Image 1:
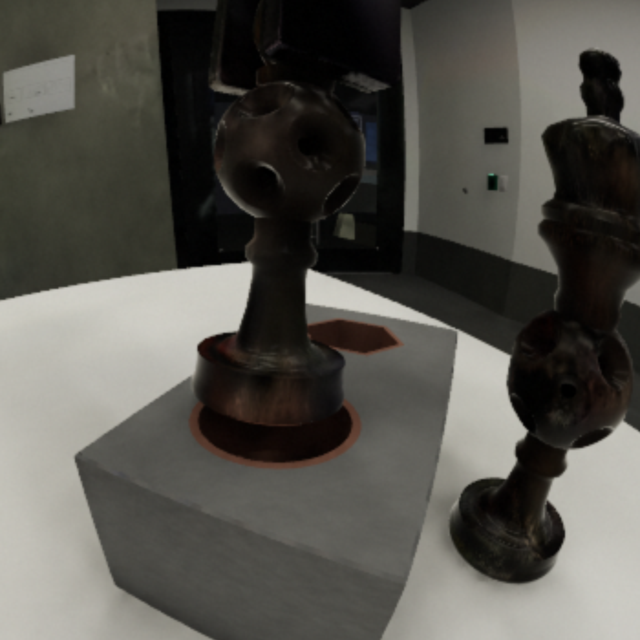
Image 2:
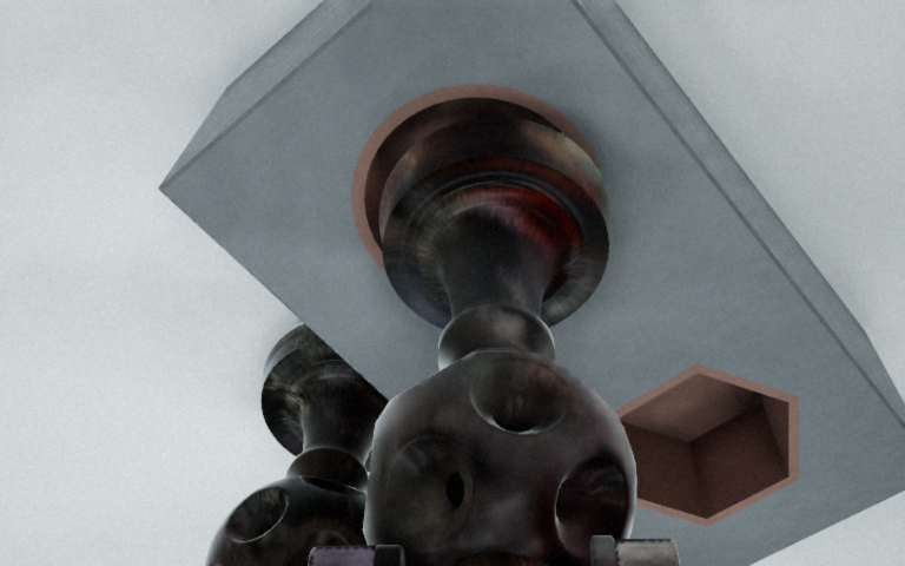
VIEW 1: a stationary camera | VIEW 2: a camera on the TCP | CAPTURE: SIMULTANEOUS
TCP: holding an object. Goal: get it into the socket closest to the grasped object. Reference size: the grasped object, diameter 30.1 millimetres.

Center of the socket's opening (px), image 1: (275, 416)
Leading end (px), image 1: (267, 393)
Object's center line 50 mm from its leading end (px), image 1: (288, 132)
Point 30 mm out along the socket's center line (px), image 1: (277, 265)
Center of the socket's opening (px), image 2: (476, 204)
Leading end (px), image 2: (494, 214)
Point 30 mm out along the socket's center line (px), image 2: (469, 329)
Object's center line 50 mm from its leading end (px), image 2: (503, 519)
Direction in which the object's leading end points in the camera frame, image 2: [0.02, -0.62, 0.79]
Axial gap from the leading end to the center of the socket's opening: 4.2 mm
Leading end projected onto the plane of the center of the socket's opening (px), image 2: (494, 200)
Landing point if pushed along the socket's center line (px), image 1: (267, 411)
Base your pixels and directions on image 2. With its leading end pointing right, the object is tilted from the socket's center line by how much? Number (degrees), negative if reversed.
-2
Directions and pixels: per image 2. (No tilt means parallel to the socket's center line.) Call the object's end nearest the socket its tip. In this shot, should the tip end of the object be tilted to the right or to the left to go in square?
It should be tilted to the right.
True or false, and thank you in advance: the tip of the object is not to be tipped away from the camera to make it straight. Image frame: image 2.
False
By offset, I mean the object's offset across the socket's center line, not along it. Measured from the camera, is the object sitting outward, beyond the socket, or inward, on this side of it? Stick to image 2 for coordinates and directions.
Inward
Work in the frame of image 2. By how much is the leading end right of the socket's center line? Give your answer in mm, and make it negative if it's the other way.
2.4
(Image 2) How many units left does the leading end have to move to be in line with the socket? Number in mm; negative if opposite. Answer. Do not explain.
2.4
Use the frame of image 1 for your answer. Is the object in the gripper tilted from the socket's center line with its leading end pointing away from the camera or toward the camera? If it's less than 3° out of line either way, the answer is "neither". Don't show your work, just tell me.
Toward
